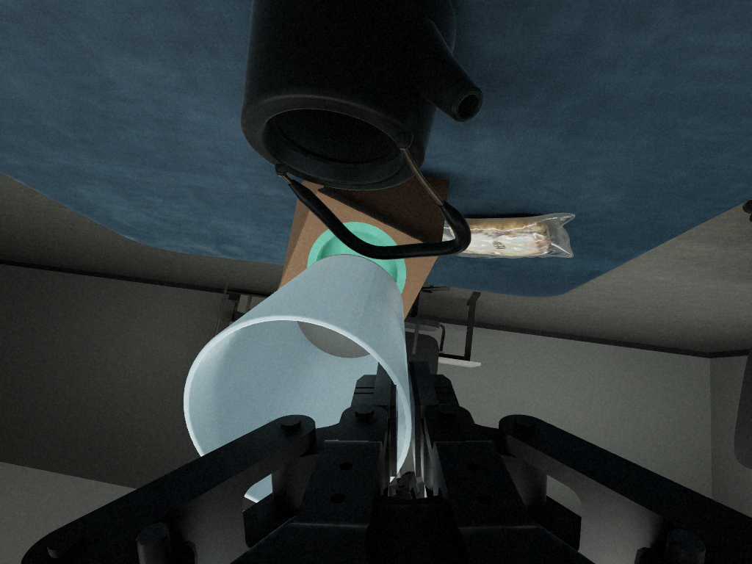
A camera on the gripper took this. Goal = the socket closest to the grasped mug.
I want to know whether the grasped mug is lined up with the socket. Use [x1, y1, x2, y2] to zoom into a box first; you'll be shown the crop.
[200, 130, 540, 470]
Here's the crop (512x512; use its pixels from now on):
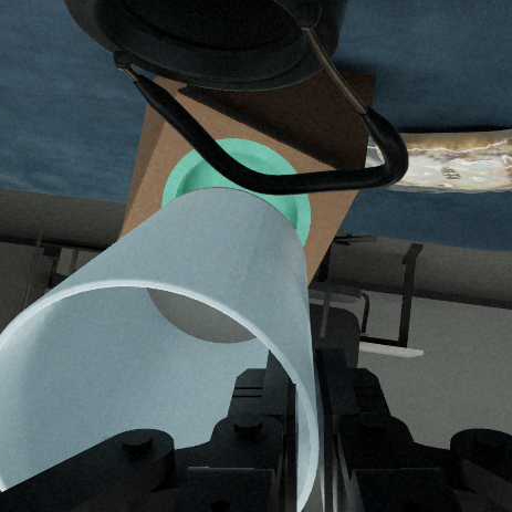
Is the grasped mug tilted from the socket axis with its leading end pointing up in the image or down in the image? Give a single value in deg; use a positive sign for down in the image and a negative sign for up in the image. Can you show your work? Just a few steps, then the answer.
Leading end at (222, 268)
50 mm back along its center line: (194, 328)
If it were straight, that would be at (184, 326)
The difference has a component of 1.3 px down in the image
At about 3.07 px/mm, that's 1.3 / 3.07 = 0.4 mm
Its rear end leans asin(0.4 / 50) = 0° that way
=> 0
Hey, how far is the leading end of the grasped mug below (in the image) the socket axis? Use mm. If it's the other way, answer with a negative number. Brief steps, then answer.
Leading end at (222, 268), socket at (234, 214)
Gap along the axis ≈ 93.2 mm
Pushed straight in, it lands at (263, 204)
Its miss has a component of 10.5 px up in the image
Scale that way ≈ 1.89 px/mm
Offset = 10.5 / 1.89 = 5.6 mm
=> -5.6
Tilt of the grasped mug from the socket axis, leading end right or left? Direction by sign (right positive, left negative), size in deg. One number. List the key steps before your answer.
Leading end at (222, 268)
50 mm back along its center line: (194, 328)
If it were straight, that would be at (184, 326)
The difference has a component of 9.8 px right
At about 3.27 px/mm, that's 9.8 / 3.27 = 3.0 mm
Its rear end leans asin(3.0 / 50) = 3° that way, so its leading end points left
=> -3
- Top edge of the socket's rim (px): (234, 151)
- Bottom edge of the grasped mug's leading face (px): (223, 344)
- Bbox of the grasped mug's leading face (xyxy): [139, 186, 306, 344]
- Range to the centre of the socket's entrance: 33.2 cm
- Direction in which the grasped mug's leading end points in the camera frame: [0.10, -0.30, 0.95]
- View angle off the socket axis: 20 degrees
